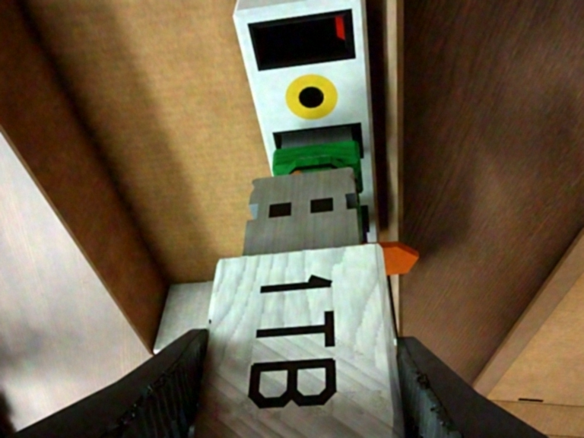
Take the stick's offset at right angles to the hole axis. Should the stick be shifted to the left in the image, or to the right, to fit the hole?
It should be shifted to the left.
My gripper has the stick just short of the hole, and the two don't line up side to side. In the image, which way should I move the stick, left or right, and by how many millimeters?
Left, 2.7 mm
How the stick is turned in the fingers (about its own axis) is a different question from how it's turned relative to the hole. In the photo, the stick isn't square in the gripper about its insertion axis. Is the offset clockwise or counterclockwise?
Counterclockwise
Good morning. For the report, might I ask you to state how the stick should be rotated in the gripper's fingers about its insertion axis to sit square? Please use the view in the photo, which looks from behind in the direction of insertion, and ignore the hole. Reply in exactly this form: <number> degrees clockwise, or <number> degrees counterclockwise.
7 degrees clockwise
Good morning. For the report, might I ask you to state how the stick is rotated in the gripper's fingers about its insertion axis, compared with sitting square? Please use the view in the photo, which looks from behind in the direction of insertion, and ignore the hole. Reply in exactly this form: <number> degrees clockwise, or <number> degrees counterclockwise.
7 degrees counterclockwise
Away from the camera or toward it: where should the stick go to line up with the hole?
Toward it
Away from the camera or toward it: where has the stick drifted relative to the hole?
Away from it
